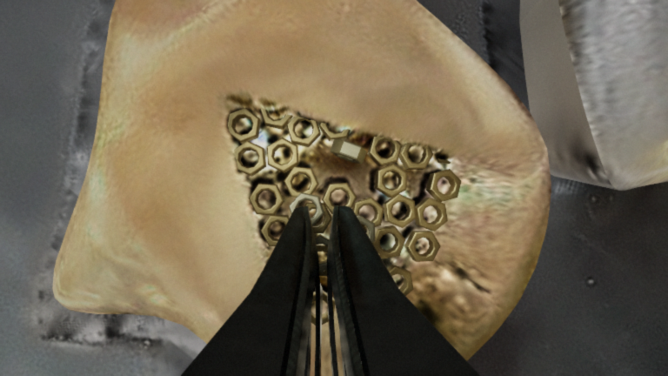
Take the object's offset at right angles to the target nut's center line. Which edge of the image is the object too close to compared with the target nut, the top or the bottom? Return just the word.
top
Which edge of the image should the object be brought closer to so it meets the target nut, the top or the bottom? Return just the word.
bottom
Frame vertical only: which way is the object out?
Toward the top
